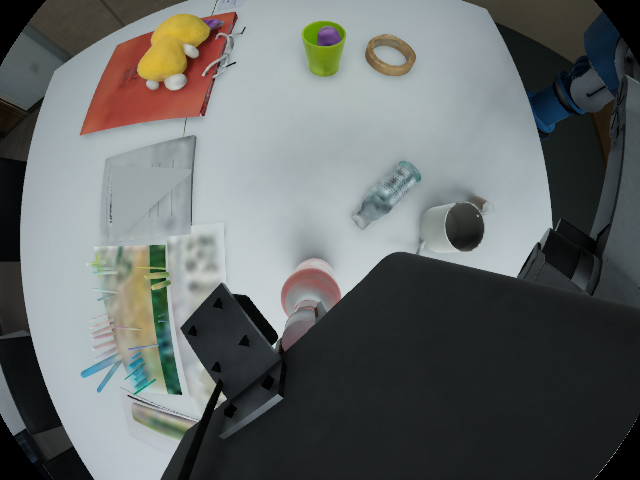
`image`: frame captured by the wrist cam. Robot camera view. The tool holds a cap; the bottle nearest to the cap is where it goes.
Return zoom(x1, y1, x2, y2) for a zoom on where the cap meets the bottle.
zoom(250, 280, 350, 380)
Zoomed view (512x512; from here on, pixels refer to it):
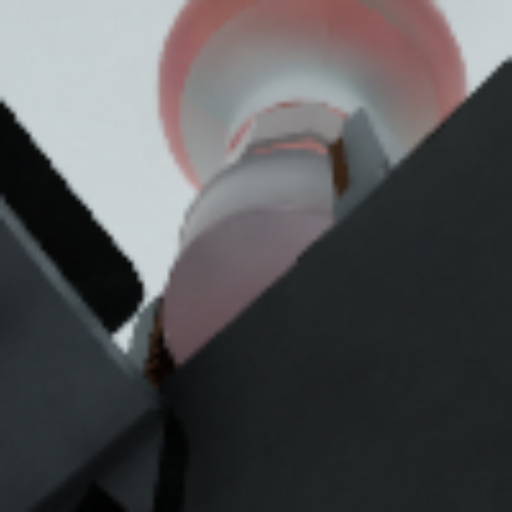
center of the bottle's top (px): [297, 208]
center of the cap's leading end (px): [294, 260]
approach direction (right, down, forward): [0.00, 0.01, 1.00]
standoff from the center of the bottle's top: 17.2 mm
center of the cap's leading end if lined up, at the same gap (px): [291, 246]
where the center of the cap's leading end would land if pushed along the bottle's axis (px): [299, 220]
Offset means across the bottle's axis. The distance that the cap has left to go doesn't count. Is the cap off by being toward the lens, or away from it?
Away from the lens, 1.9 mm.
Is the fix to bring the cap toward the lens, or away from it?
Toward the lens, 1.9 mm.
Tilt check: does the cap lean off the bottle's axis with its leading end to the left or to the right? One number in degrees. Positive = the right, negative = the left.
0
